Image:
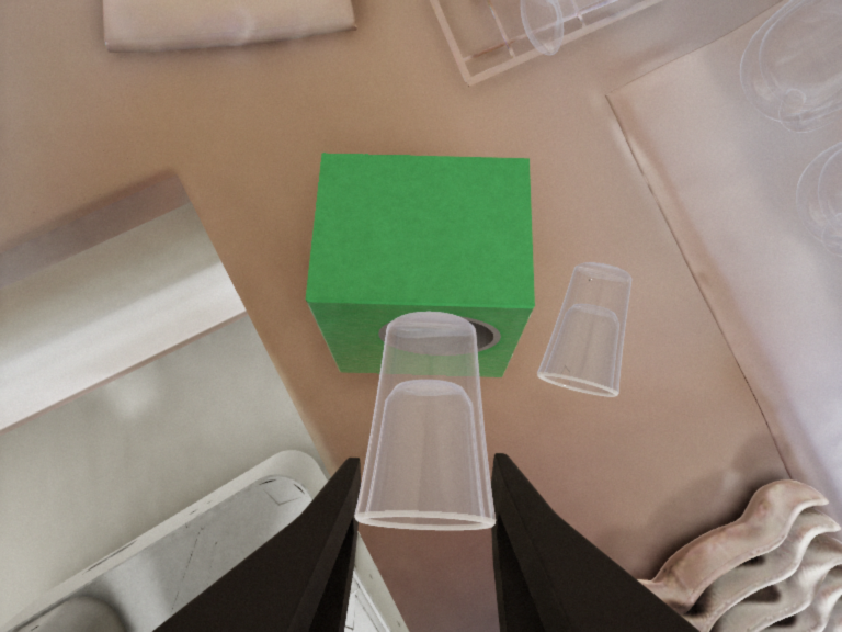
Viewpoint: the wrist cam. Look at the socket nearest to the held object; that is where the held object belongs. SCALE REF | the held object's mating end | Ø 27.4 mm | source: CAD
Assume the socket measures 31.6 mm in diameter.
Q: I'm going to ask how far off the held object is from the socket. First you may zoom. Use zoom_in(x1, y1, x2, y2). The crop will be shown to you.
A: zoom_in(270, 170, 660, 560)
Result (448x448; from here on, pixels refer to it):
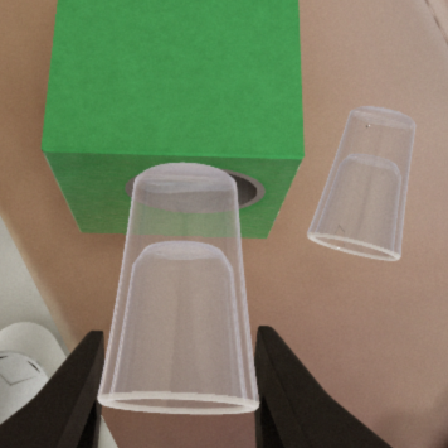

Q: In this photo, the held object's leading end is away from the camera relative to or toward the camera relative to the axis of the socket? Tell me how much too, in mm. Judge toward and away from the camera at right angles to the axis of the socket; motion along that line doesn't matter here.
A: Toward, 11.6 mm

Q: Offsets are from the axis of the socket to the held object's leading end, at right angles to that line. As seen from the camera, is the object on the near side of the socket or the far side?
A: near

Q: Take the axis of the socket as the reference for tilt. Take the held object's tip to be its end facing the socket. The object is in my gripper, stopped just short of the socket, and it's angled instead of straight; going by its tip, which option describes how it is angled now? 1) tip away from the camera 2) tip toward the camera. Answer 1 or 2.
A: 1

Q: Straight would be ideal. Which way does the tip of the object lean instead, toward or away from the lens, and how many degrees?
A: Away from the lens, 3°

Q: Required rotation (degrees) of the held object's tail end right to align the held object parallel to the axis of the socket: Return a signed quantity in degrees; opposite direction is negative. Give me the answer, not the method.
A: 0
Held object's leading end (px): [185, 182]
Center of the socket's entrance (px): [194, 192]
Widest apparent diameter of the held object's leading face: 102 px
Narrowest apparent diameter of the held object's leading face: 40 px
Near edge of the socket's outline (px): [195, 169]
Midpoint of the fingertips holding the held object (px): [179, 350]
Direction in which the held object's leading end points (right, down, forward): [0.04, -0.91, 0.41]
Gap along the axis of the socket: 1.6 mm
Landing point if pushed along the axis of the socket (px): [185, 175]
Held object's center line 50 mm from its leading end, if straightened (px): [178, 403]
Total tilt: 3°
